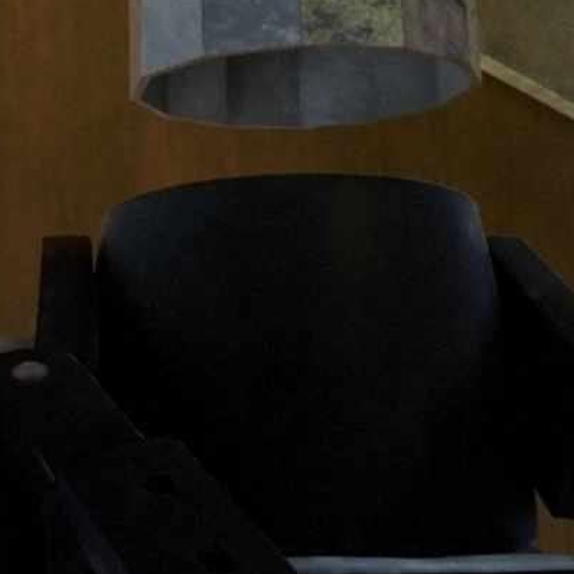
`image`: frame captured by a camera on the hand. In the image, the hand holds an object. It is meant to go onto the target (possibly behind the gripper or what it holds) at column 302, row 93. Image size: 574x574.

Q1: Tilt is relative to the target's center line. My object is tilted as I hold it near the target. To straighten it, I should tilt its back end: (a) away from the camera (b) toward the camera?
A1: a
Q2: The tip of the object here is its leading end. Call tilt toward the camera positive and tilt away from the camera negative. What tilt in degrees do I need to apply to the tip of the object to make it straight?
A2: +3°
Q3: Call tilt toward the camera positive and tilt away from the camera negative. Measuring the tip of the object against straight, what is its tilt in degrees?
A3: -3°
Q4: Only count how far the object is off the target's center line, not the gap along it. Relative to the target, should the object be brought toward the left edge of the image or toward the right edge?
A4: It should be brought toward the right edge.
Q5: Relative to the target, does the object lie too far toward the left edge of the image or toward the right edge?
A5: It lies too far toward the left edge.
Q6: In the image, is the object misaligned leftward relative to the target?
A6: Yes
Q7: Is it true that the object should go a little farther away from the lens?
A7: Yes
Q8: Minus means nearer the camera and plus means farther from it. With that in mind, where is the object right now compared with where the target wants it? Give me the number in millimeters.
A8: -4 mm
